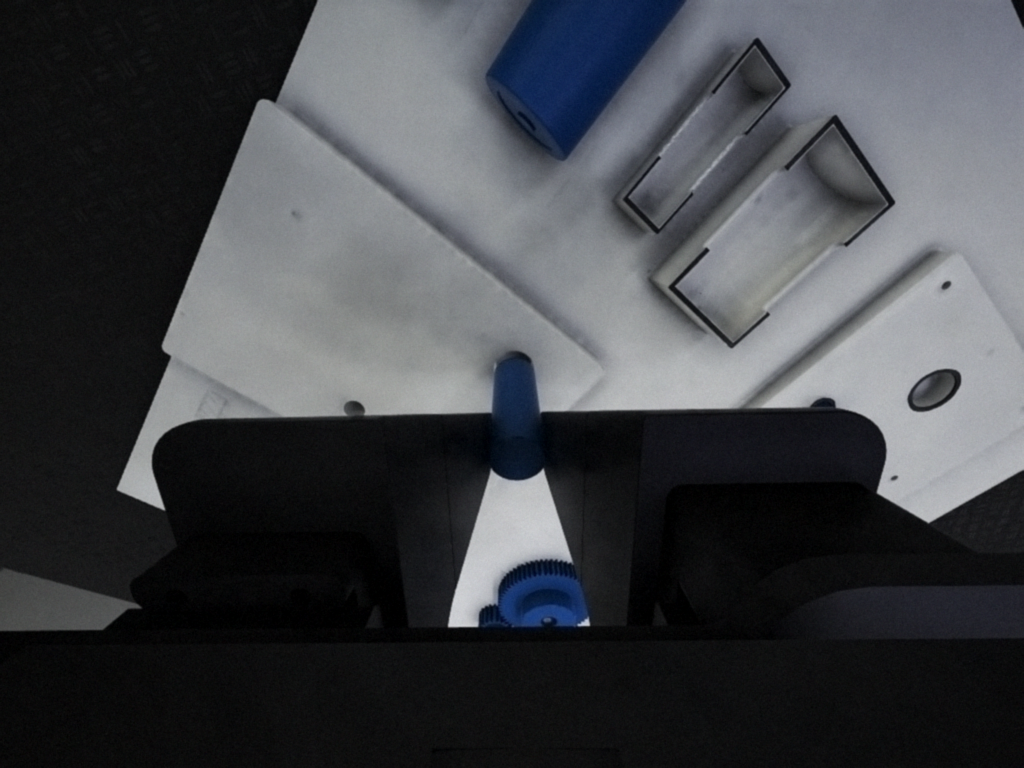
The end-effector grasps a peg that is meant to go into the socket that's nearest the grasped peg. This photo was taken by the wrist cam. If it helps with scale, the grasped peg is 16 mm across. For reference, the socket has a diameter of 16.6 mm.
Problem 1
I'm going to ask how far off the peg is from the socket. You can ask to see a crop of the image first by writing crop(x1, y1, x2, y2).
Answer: crop(430, 330, 610, 510)
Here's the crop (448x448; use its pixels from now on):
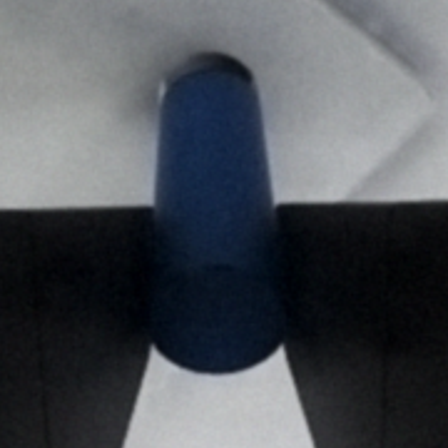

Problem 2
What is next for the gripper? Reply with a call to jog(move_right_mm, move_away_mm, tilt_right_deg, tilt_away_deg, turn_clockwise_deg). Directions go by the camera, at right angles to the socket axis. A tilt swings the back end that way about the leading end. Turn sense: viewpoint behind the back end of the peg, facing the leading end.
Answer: jog(-0.2, 2.3, 1, -4, 0)

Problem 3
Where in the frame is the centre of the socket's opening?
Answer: (208, 99)

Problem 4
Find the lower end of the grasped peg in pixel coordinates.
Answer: (210, 113)

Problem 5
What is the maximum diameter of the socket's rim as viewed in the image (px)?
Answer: 100 px

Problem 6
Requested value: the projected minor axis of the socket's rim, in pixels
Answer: 90 px

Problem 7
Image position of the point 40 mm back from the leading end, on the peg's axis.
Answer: (215, 274)

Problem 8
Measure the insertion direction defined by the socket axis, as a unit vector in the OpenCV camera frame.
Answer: [-0.02, -0.44, 0.90]

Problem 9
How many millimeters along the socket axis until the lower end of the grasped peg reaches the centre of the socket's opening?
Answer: 10.5 mm

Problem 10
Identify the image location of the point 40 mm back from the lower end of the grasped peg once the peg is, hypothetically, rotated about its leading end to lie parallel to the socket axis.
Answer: (218, 257)

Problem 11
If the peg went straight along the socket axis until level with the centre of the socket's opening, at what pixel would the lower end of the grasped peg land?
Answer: (209, 86)

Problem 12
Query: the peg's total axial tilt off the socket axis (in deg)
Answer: 3.7°
